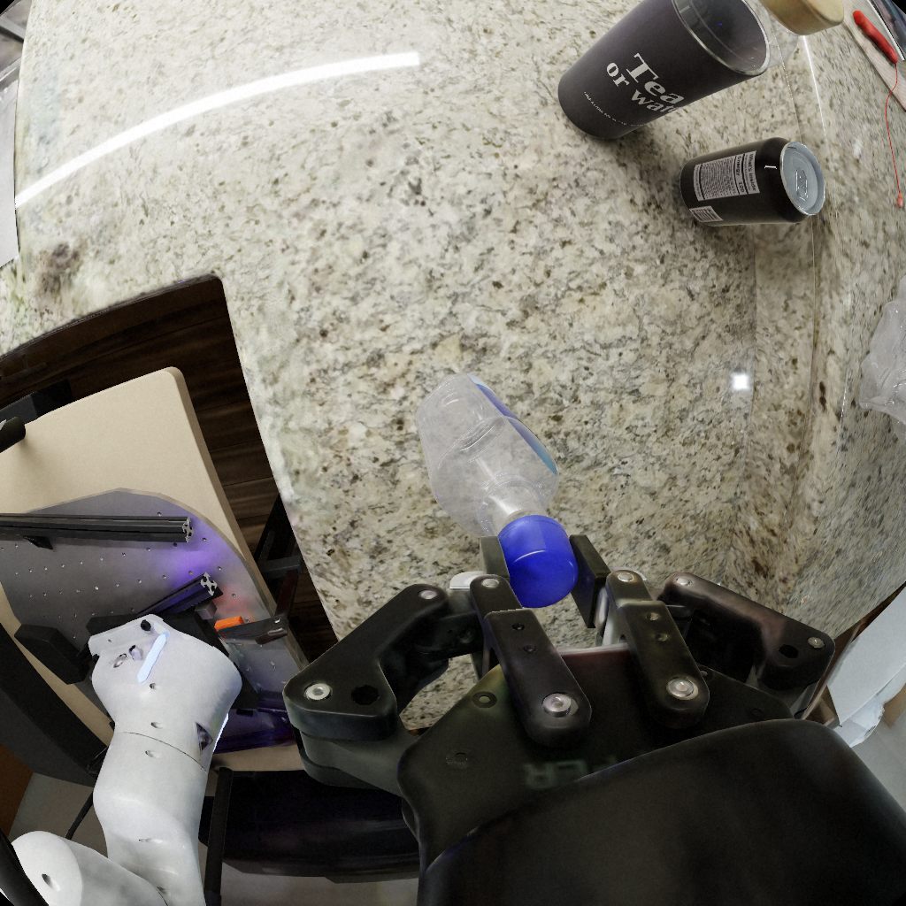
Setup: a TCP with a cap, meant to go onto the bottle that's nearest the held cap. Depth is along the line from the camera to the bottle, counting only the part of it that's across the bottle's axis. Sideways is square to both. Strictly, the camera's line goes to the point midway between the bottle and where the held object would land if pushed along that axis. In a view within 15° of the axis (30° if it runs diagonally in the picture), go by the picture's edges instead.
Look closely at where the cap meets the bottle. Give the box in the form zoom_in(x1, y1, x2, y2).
zoom_in(460, 450, 610, 600)
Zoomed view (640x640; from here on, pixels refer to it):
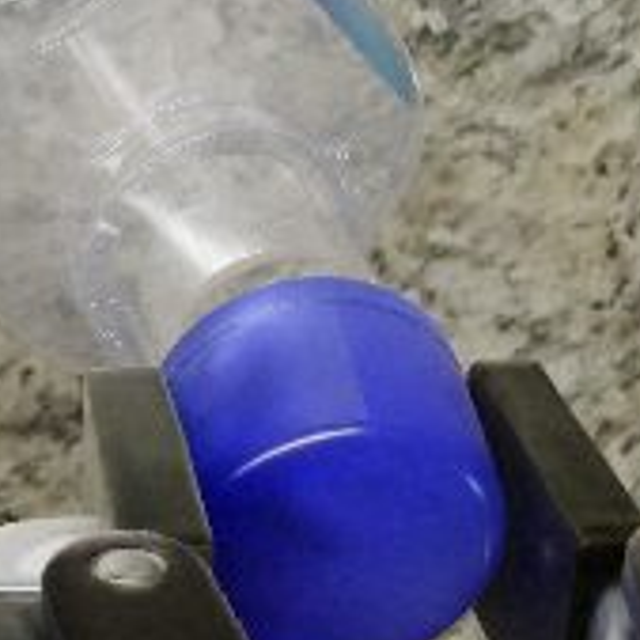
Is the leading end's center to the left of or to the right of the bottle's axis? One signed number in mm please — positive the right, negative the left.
-0.4
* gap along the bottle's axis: 12.2 mm
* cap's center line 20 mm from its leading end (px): (338, 544)
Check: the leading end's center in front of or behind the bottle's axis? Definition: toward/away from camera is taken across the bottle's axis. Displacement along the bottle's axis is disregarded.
in front
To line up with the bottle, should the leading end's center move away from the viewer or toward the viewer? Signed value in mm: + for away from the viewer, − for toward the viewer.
+1.7
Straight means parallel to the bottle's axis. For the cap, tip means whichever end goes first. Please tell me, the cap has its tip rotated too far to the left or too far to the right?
Too far to the right.
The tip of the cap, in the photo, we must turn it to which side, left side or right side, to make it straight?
left
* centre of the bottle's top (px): (278, 353)
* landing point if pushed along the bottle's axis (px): (268, 343)
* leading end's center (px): (304, 410)
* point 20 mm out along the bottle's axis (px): (340, 466)
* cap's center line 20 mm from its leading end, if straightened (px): (372, 535)
